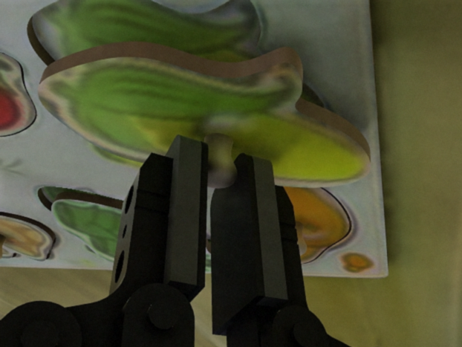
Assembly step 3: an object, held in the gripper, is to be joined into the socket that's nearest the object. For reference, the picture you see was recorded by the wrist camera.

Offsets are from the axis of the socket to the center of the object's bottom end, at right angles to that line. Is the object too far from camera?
No
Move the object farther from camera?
Yes
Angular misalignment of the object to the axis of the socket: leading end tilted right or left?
Left
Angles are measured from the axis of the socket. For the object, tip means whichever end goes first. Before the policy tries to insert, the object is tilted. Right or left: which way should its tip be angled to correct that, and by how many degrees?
Right, 4.8 degrees
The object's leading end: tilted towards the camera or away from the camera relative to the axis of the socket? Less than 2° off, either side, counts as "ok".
Towards
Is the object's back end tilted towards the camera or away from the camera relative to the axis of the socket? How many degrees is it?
5.5° away
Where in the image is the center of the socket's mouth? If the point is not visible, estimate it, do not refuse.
[185, 81]
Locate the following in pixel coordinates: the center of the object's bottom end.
[216, 119]
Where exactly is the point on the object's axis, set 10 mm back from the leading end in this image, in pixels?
[211, 155]
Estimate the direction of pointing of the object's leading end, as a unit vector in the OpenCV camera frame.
[0.09, -0.89, 0.44]
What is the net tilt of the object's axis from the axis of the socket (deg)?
7.3
